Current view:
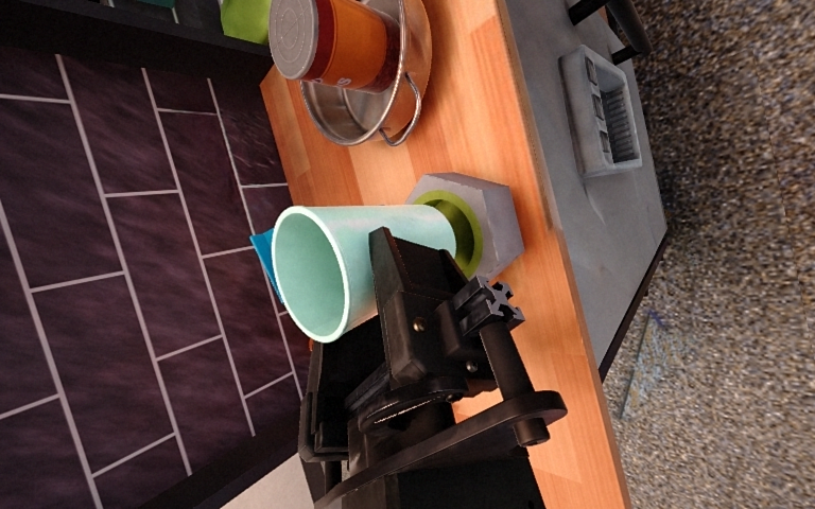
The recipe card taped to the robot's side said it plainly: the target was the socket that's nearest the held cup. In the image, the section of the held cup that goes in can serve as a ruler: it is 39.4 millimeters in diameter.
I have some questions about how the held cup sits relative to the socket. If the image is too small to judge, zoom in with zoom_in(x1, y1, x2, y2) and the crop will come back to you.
zoom_in(280, 130, 540, 390)
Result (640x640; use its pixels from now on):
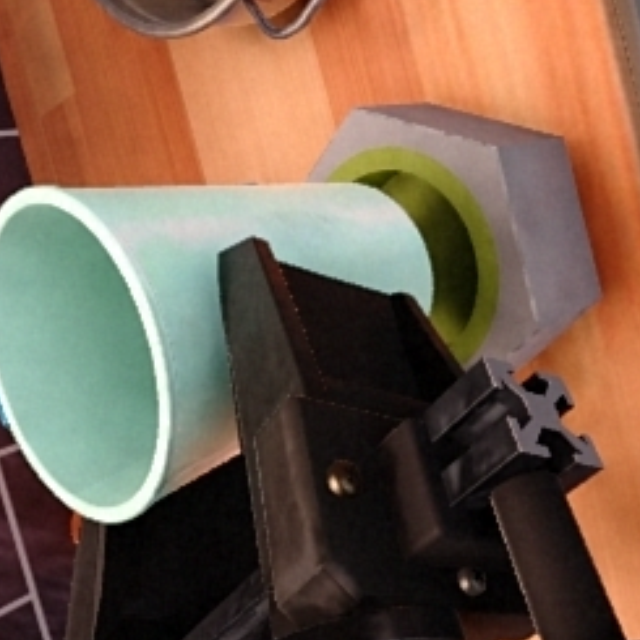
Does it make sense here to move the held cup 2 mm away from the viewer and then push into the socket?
Yes. It's already straight, so go ahead.
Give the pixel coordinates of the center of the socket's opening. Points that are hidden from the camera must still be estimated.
[392, 267]
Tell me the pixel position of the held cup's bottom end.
[358, 275]
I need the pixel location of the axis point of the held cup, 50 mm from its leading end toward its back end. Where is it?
[155, 333]
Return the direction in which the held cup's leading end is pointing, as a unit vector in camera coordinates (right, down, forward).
[0.67, -0.20, 0.72]
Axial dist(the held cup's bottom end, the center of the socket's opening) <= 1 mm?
no
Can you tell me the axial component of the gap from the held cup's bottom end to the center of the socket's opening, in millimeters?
14 mm
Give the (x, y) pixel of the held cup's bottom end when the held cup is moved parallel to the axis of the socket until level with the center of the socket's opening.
[400, 263]
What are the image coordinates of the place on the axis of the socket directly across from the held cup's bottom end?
[350, 280]
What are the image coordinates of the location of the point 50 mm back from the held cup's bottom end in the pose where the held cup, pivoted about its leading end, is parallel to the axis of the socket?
[153, 337]
